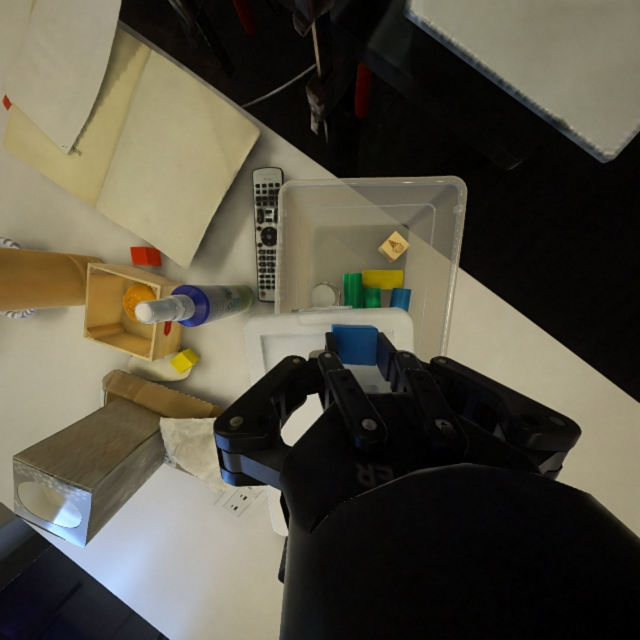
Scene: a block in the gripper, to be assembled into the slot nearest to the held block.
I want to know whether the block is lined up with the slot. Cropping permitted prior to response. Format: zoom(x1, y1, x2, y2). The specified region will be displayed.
zoom(290, 300, 410, 420)
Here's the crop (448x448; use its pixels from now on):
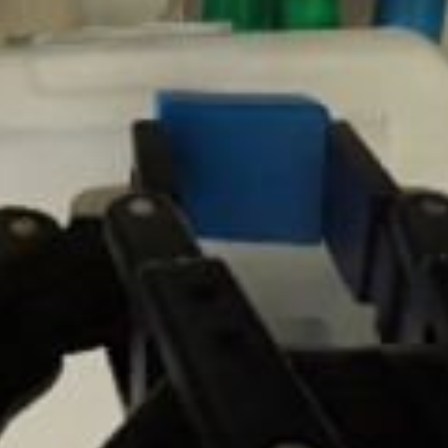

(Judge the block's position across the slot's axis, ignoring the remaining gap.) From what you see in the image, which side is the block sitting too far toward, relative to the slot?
The left

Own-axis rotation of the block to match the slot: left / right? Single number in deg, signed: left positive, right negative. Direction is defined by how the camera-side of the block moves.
-8.3

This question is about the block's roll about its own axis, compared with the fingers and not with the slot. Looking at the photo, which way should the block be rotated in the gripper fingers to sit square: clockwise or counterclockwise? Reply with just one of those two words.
counterclockwise

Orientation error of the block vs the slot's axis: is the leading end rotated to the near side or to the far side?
Near side

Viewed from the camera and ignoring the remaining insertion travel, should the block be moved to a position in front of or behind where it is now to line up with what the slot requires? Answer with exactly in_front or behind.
in_front

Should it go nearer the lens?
Yes
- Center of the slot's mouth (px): (257, 337)
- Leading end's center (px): (231, 230)
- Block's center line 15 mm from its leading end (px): (234, 164)
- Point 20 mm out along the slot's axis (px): (261, 250)
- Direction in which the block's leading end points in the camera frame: [-0.02, 0.99, 0.14]
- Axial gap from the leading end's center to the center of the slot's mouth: 21.9 mm
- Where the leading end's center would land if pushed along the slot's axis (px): (227, 322)
